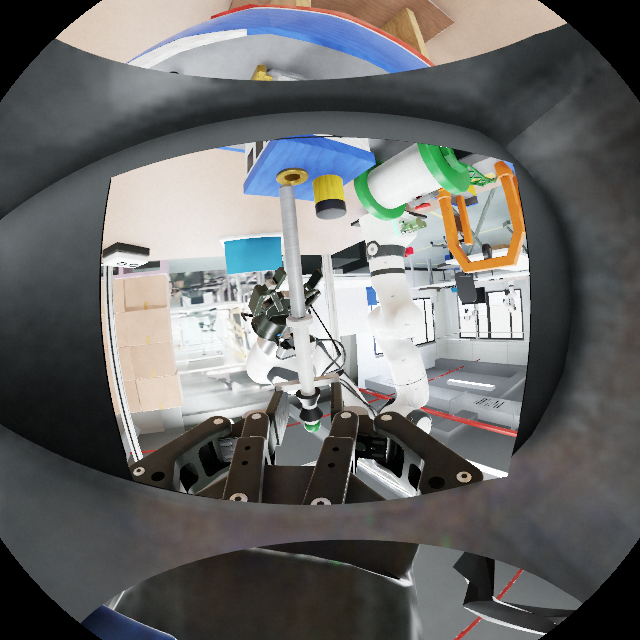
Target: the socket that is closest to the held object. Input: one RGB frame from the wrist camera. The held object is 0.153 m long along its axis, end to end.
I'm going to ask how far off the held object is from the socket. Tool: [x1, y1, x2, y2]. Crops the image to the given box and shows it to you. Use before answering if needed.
[250, 140, 350, 240]
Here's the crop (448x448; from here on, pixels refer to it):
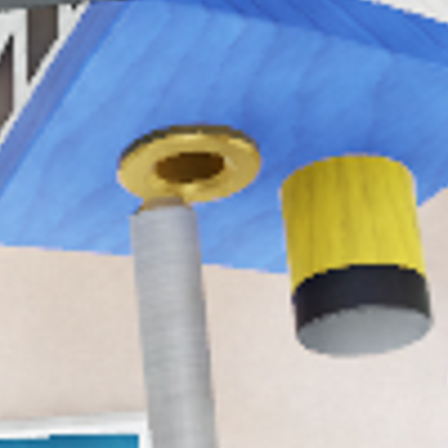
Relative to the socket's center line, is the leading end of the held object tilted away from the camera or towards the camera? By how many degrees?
towards, 15.8°
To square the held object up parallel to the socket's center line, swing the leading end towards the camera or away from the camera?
away
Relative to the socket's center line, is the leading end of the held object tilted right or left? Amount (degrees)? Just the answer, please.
left, 0.4°
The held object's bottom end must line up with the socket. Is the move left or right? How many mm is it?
right, 3.5 mm
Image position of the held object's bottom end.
[162, 200]
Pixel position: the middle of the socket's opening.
[190, 173]
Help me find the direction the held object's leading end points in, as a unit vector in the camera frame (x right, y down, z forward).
[-0.08, -0.95, -0.30]
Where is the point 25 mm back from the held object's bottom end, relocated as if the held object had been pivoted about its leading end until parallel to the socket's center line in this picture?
[177, 396]
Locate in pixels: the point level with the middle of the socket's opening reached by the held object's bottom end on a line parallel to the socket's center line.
[160, 176]
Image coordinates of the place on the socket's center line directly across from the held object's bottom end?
[192, 198]
